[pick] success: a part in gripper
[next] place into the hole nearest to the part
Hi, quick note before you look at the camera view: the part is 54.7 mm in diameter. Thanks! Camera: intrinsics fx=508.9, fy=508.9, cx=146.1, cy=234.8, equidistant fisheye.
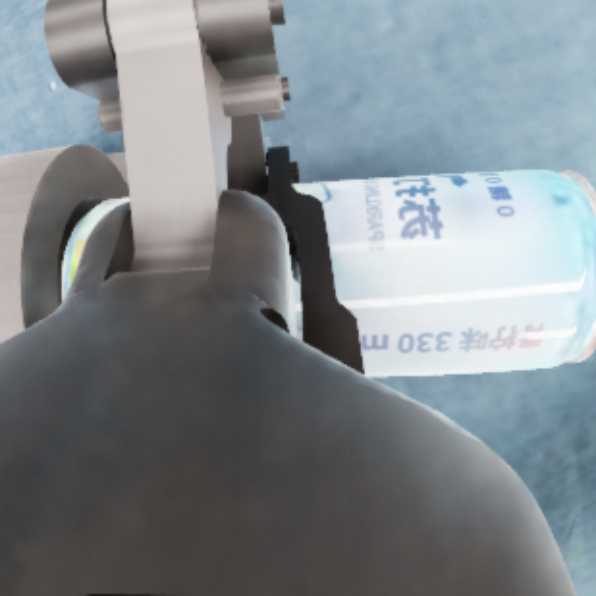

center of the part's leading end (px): [100, 284]
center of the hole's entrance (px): [100, 284]
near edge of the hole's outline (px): [56, 284]
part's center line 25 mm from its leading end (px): [171, 283]
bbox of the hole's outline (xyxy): [56, 197, 132, 370]
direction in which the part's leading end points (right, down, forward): [-0.91, 0.05, 0.40]
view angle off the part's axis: 60.9 deg
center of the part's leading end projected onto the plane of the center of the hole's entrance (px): [93, 284]
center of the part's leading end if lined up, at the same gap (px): [107, 283]

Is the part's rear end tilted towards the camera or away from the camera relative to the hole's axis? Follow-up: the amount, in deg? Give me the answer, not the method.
3.9 deg towards

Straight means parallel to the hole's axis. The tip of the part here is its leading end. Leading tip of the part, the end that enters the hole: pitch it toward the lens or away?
Toward the lens

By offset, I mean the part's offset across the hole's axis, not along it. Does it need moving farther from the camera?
Yes.

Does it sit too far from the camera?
No.
